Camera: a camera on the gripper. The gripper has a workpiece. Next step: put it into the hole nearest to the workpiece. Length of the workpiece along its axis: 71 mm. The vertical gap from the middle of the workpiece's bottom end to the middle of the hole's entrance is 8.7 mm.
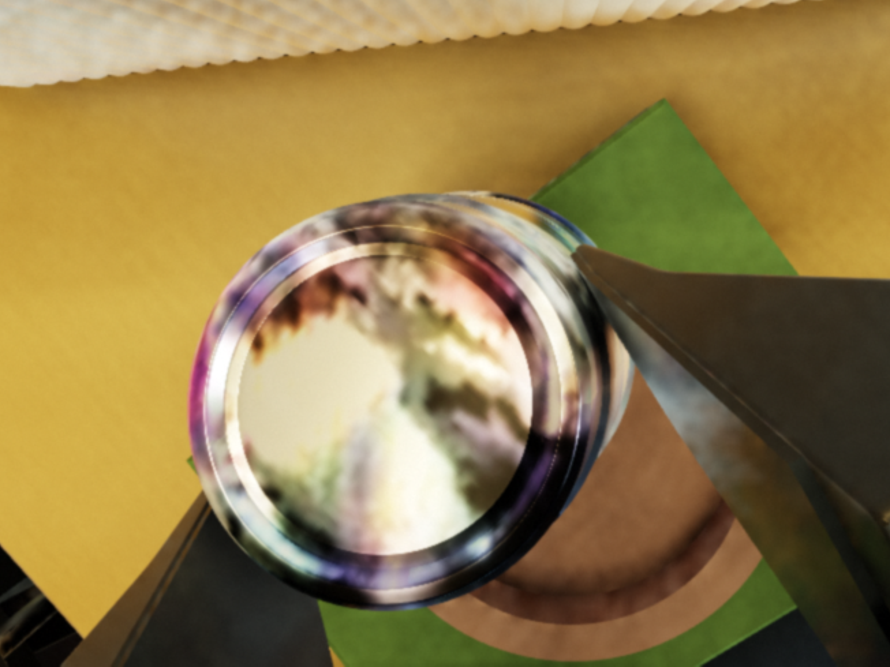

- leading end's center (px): (463, 355)
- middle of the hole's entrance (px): (567, 465)
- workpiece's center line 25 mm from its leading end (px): (441, 366)
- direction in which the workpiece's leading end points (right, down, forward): [0.21, 0.02, 0.98]
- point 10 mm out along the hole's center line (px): (569, 483)
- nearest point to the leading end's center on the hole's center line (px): (569, 480)
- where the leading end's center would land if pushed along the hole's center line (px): (467, 346)
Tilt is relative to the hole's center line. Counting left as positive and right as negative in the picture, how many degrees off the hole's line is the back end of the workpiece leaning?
4.3°
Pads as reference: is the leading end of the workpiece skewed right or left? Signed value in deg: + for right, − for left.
+1.6
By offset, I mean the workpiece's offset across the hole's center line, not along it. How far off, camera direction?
22.7 mm too close to the camera.
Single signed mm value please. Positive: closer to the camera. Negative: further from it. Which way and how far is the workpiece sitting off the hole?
22.7
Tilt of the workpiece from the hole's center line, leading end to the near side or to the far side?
far side
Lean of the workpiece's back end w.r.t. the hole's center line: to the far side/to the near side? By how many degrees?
7.7° to the near side
